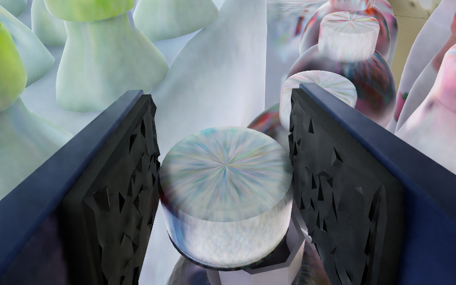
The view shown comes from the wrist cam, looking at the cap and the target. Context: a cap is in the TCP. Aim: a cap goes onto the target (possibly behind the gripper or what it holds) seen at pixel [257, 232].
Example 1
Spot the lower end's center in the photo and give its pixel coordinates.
(227, 215)
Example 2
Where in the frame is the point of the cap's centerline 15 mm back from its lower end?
(225, 175)
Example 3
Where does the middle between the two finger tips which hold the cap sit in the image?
(223, 141)
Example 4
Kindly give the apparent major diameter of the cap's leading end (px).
123 px
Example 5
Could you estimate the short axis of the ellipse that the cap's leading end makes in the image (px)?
100 px
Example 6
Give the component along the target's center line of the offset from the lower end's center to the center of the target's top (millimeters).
12 mm
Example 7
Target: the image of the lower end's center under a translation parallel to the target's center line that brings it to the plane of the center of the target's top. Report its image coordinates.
(229, 241)
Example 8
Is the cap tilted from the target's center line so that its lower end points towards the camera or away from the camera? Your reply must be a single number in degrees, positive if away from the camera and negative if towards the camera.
1
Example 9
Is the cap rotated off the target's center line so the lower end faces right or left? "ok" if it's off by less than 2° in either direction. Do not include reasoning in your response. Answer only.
ok
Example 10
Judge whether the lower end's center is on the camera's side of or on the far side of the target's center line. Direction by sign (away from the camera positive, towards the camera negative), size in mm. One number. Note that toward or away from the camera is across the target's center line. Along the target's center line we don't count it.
-3
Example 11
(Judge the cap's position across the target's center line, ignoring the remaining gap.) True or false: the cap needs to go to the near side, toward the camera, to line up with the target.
False
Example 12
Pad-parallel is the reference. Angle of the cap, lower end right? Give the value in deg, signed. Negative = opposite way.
1
